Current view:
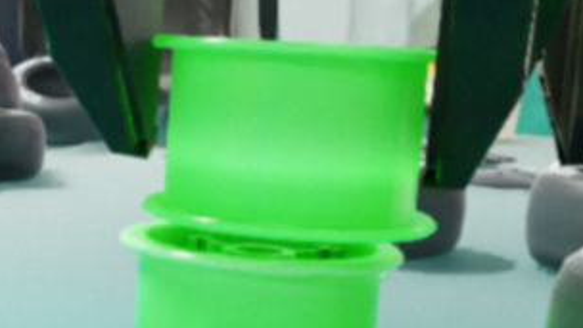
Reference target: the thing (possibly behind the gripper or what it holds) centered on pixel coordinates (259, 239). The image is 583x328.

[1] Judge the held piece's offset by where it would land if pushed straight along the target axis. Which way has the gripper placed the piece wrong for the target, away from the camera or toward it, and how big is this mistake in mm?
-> Toward the camera, 3.5 mm.

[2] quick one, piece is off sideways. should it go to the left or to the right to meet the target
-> to the left

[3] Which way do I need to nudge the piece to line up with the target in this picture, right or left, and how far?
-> Left, 2.9 mm

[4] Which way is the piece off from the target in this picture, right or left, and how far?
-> Right, 2.9 mm
